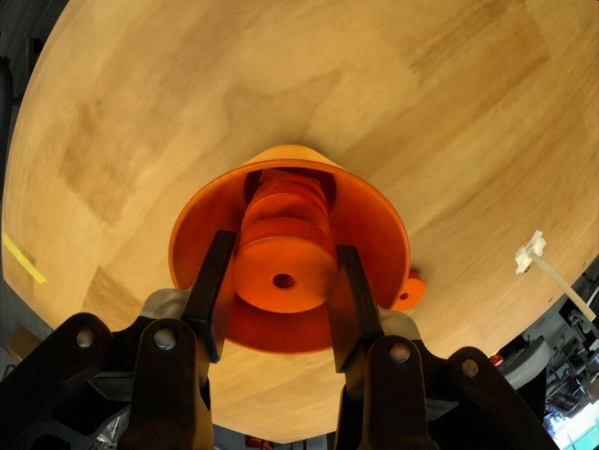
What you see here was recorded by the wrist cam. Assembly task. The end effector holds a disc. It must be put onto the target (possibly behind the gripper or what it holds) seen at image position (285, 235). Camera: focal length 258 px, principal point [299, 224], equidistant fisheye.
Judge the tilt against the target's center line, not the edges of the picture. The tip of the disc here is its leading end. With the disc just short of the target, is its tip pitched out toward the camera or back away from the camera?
Out toward the camera

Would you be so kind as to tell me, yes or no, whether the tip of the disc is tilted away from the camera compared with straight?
No
